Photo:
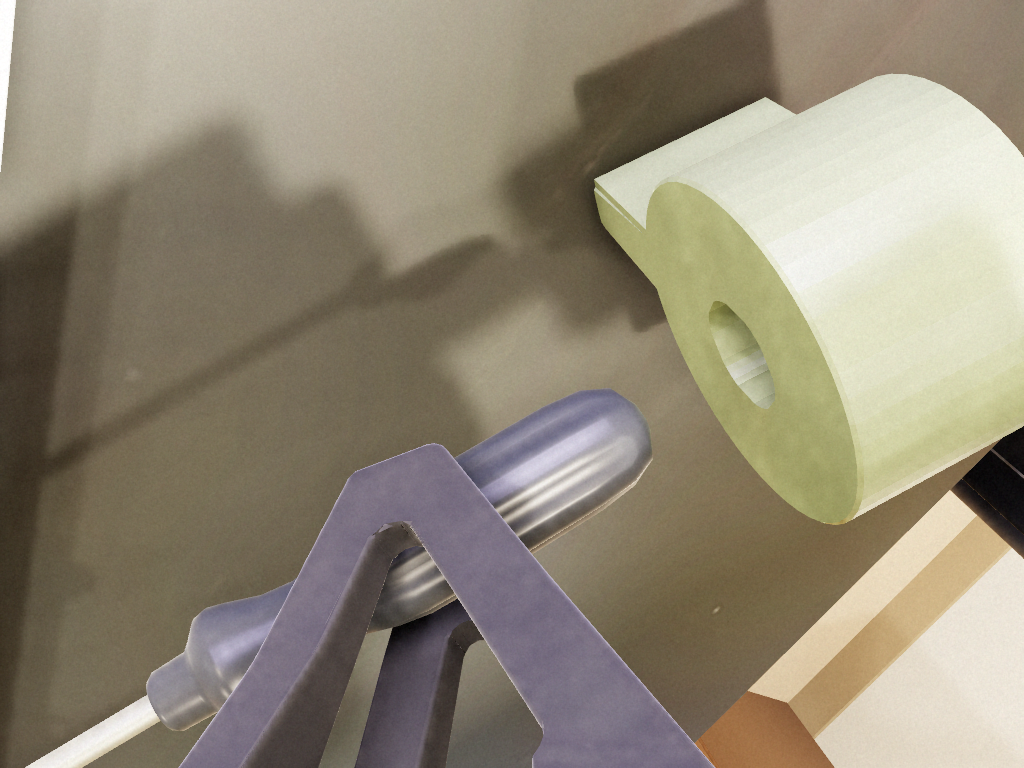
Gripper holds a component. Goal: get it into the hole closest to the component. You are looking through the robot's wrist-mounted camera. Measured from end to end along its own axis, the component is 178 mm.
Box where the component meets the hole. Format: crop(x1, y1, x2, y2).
crop(430, 170, 890, 630)
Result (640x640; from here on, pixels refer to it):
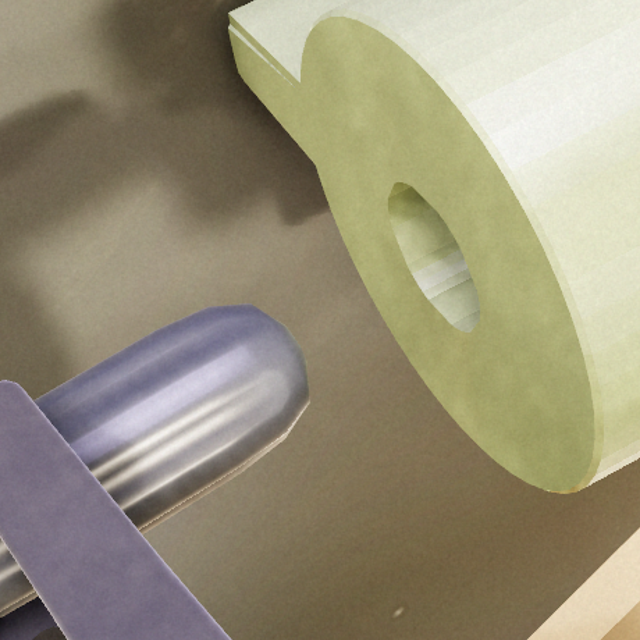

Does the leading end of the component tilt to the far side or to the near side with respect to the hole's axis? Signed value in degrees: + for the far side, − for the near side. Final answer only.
-3

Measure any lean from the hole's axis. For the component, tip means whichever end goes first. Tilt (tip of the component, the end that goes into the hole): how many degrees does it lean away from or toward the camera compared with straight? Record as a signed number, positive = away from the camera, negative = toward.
-3°
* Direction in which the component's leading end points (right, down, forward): [0.86, -0.51, 0.07]
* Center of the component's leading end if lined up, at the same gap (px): (279, 336)
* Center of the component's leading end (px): (294, 343)

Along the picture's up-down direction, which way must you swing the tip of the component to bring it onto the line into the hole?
Downward

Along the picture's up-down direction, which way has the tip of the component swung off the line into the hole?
Upward

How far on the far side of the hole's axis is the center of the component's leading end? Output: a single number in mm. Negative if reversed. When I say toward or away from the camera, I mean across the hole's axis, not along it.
-5

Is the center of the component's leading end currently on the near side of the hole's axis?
Yes
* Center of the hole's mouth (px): (432, 257)
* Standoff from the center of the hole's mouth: 20 mm
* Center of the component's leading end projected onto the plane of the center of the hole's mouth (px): (452, 262)
